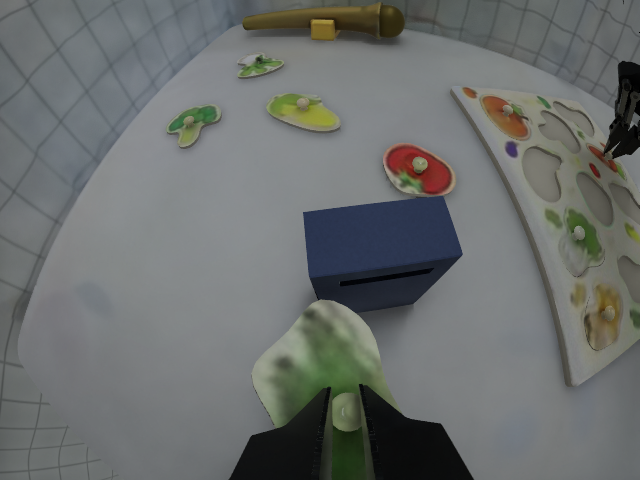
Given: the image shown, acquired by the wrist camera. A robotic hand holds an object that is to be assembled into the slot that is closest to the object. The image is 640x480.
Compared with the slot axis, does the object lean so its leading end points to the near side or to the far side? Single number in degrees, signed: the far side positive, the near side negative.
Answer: +12

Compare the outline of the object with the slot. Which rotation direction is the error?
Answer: Clockwise

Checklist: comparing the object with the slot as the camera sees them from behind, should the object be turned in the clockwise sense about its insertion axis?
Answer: No

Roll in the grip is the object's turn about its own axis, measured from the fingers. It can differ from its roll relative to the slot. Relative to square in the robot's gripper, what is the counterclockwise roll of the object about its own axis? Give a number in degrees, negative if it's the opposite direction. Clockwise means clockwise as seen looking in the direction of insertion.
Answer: -24

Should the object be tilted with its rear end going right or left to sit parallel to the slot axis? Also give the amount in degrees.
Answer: 1° left

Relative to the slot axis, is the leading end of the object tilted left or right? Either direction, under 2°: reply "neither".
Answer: neither

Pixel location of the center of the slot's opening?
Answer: [387, 277]

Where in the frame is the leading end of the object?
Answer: [325, 301]

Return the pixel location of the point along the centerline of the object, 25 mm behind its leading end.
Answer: [332, 369]

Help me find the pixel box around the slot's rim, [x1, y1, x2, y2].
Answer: [339, 267, 434, 286]

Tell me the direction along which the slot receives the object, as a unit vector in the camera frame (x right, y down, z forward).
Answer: [-0.10, -0.89, 0.44]

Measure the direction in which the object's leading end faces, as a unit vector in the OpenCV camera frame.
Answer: [-0.09, -0.78, 0.62]

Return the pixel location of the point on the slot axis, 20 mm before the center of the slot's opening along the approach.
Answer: [396, 329]

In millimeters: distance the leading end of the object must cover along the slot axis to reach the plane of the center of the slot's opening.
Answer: 6 mm

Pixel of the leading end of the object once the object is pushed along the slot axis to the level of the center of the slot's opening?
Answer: [323, 285]
